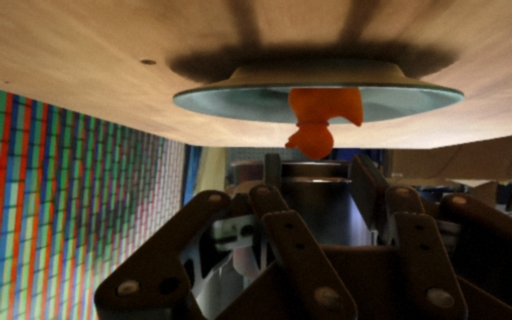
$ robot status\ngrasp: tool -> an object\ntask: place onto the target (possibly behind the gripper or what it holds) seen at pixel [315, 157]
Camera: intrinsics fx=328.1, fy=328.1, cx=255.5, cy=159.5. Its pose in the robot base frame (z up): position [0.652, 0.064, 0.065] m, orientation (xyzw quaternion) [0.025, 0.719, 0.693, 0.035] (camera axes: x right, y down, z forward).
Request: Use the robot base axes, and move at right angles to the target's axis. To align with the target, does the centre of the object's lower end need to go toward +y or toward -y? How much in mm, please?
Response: Unclear from this view: somewhere between 8.0 mm -y and 18.0 mm +y. I'd look again from closer, or from another side.
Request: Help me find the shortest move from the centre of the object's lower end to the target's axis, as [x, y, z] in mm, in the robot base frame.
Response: [-8.9, -0.9, 0.0]
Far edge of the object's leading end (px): [303, 165]
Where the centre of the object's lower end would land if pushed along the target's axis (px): [302, 157]
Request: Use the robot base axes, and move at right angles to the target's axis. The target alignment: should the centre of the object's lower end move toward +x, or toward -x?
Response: -x
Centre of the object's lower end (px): [302, 163]
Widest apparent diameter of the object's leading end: 147 px
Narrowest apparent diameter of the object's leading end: 7 px
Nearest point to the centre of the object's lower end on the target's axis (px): [315, 163]
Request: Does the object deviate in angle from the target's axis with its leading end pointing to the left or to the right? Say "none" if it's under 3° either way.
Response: none
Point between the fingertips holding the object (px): [313, 170]
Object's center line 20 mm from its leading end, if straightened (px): [301, 193]
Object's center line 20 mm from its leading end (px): [302, 193]
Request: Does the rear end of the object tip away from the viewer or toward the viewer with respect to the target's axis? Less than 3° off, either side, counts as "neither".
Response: neither
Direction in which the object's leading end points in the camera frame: [0.01, -1.00, 0.06]
